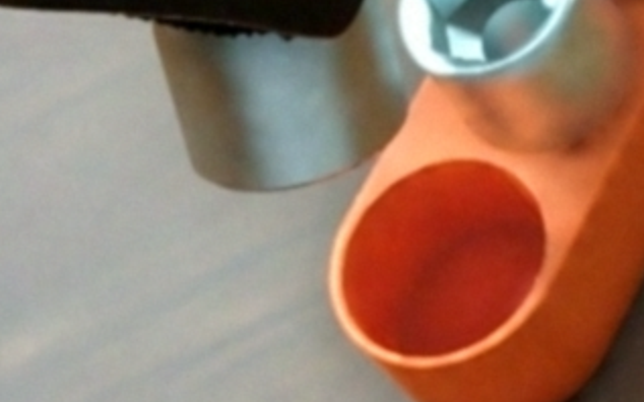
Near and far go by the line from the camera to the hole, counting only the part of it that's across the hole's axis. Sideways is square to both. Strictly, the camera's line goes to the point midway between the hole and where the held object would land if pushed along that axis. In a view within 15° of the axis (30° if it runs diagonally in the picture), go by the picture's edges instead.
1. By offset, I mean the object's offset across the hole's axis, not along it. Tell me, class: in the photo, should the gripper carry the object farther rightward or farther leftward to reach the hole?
It should carry it farther rightward.
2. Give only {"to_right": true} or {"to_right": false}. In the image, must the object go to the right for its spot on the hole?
{"to_right": true}
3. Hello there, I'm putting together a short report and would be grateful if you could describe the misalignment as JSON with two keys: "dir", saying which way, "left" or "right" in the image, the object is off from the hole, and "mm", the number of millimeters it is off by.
{"dir": "left", "mm": 1.9}
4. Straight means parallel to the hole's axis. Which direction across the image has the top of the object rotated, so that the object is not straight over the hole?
Right
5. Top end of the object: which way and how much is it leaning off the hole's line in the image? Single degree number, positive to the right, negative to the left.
23.0°
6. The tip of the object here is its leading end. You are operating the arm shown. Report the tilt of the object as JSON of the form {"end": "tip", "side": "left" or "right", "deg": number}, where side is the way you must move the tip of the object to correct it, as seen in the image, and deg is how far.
{"end": "tip", "side": "right", "deg": 23.0}
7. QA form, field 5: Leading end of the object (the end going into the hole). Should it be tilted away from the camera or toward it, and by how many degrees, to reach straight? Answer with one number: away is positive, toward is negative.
23.4°
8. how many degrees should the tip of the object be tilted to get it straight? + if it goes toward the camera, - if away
-23.4°
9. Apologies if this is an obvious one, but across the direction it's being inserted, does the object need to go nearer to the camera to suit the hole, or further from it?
nearer
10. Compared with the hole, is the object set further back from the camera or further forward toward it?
Further back
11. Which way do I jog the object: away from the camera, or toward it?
toward
